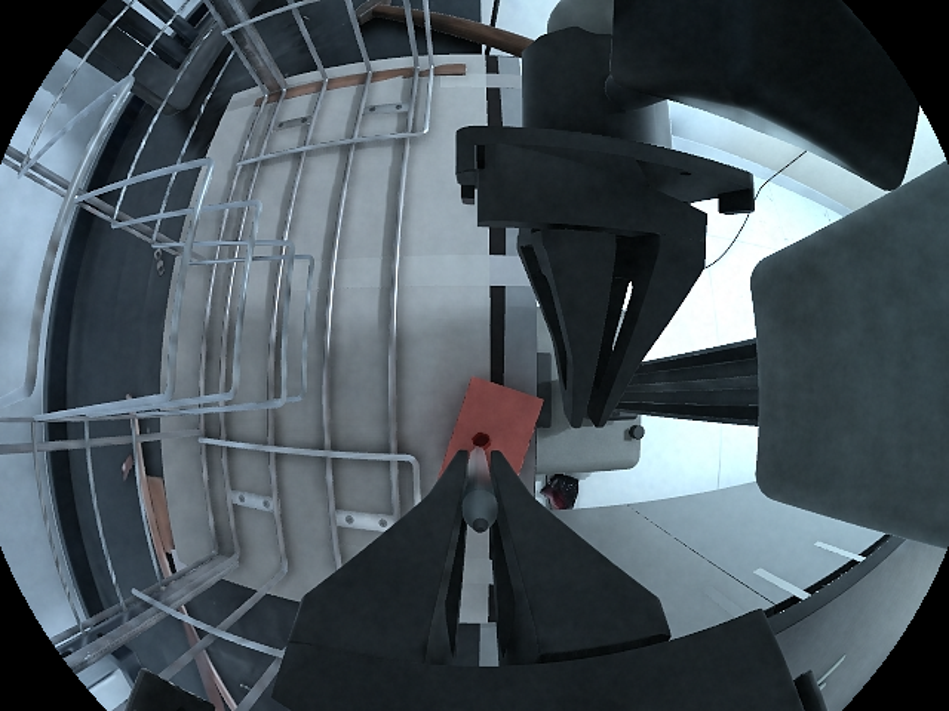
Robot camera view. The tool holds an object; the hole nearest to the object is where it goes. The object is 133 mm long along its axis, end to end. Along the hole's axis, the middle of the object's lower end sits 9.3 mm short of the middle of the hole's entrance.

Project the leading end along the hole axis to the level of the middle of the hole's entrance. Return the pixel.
(477, 452)
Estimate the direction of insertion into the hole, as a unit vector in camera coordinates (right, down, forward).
[-0.01, 0.10, 0.99]
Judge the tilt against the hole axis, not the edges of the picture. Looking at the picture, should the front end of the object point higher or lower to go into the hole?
higher
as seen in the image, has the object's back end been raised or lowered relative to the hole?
it's been raised.
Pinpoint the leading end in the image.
(477, 455)
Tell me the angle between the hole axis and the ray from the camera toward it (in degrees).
8.3°
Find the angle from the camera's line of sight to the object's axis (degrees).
6.2°
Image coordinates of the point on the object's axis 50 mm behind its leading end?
(478, 467)
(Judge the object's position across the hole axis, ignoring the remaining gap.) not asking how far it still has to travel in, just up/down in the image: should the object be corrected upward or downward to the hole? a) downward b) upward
b
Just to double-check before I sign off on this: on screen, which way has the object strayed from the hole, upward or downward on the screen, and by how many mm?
Downward, 6.2 mm
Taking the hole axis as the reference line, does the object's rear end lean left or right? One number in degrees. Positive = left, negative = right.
0.8
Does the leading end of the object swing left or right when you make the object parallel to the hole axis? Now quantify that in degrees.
Left, 0.8°
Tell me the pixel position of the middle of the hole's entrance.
(481, 441)
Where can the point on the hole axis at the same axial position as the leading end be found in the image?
(481, 444)
